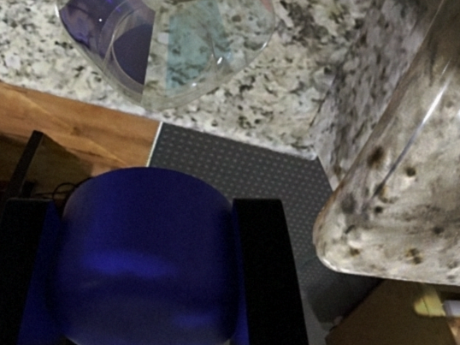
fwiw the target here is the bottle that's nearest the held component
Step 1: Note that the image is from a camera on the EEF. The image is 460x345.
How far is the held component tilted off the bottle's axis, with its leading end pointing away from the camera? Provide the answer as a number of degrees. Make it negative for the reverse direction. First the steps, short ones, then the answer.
If it were straight, the held component would be seen about 47° from end-on
It's seen about 50° from end-on
Its back end leans 50 - 47 = 3° farther from the camera, so its leading end points closer to the camera
Answer: -3

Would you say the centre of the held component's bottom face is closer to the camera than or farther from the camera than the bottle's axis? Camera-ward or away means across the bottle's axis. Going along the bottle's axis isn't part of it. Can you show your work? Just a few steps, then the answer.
Leading end at (150, 232), bottle at (159, 77)
Gap along the axis ≈ 31.7 mm
Pushed straight on, it lands at (156, 132)
Its miss has a component of 54.6 px farther from the camera
Scale that way ≈ 3.81 px/mm
Offset = 54.6 / 3.81 = 14.3 mm
Answer: farther

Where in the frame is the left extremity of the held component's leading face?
(64, 223)

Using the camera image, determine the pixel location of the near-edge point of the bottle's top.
(163, 22)

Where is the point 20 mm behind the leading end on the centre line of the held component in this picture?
(140, 333)

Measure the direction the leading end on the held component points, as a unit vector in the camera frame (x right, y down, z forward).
[0.06, -0.60, 0.80]

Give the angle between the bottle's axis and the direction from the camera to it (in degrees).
26°

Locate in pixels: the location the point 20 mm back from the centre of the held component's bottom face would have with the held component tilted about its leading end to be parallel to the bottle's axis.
(144, 331)

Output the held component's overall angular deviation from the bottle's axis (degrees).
3°
